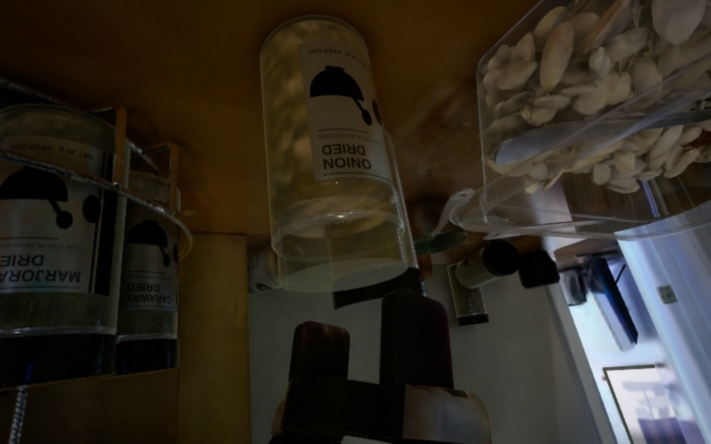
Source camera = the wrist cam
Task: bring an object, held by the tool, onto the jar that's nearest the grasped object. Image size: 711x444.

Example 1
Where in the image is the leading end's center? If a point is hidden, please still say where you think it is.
[359, 394]

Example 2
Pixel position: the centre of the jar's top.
[344, 278]

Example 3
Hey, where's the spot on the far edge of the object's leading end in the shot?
[356, 403]

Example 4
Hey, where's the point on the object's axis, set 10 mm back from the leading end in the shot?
[354, 430]

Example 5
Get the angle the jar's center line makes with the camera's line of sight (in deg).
78 degrees

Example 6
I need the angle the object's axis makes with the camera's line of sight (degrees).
82 degrees

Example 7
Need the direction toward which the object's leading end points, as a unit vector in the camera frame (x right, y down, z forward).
[0.14, -0.82, 0.55]

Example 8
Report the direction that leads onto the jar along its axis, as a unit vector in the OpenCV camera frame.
[-0.14, -0.92, 0.35]

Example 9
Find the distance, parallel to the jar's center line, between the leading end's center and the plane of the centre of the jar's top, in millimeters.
33 mm

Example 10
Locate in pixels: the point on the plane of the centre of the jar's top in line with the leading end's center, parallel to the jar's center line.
[345, 287]

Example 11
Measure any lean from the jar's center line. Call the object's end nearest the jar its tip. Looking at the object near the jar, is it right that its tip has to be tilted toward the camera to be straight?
Yes

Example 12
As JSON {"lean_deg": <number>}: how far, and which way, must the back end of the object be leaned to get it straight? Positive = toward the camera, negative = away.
{"lean_deg": -13}

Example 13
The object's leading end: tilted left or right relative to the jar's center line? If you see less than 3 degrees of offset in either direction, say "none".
Right

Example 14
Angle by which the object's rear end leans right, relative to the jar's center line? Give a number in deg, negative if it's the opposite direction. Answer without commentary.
-16

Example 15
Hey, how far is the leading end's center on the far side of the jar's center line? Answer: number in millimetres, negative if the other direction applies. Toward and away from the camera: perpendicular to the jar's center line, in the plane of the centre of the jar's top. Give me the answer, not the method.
+14

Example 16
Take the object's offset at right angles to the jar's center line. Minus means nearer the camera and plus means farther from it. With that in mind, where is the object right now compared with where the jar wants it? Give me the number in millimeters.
+14 mm

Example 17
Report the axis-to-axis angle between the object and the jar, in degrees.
20 degrees
